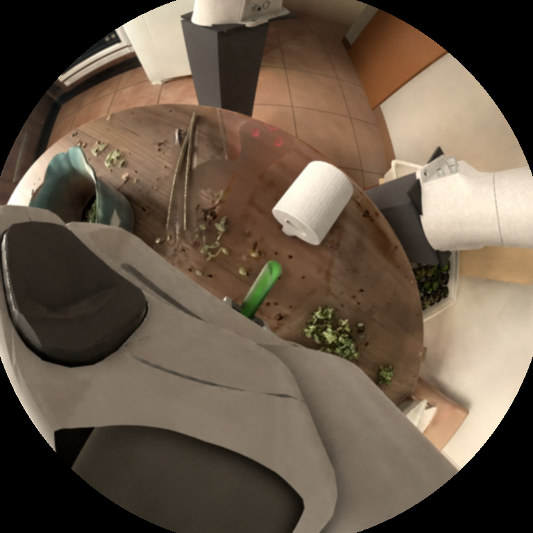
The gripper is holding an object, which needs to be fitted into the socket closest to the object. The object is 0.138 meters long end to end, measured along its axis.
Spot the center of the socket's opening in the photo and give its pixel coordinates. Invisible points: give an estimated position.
(295, 227)
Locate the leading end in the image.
(277, 262)
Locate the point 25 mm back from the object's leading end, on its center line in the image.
(261, 287)
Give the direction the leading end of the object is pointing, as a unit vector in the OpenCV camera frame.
[0.54, -0.83, 0.15]
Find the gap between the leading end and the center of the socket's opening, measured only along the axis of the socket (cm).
3.39
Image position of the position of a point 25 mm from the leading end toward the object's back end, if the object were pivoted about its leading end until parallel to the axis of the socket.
(260, 286)
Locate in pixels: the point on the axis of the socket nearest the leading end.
(272, 259)
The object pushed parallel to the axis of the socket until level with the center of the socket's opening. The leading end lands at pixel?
(299, 231)
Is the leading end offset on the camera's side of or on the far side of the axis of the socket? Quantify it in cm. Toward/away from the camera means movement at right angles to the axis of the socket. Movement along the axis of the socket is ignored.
Hard to tell from this view: somewhere between 0.90 cm to the camera's side and 0.60 cm to the far side. I'd look again from closer, or from another side.
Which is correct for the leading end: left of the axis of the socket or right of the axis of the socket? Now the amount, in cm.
0.51 cm right
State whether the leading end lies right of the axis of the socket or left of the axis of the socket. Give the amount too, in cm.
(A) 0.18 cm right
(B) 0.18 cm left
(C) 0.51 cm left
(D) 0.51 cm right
D
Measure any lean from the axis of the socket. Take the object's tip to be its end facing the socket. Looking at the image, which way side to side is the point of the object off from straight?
Left
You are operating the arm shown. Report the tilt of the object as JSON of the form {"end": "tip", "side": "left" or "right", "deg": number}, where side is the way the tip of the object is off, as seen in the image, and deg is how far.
{"end": "tip", "side": "left", "deg": 3}
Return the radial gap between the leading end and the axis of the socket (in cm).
0.54
